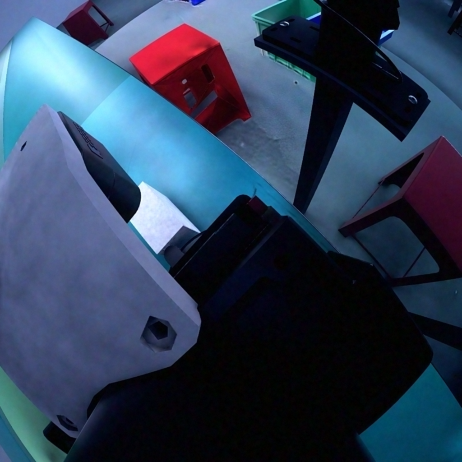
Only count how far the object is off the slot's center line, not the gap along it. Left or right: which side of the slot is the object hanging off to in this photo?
left
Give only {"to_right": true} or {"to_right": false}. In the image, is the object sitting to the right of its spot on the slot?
{"to_right": false}
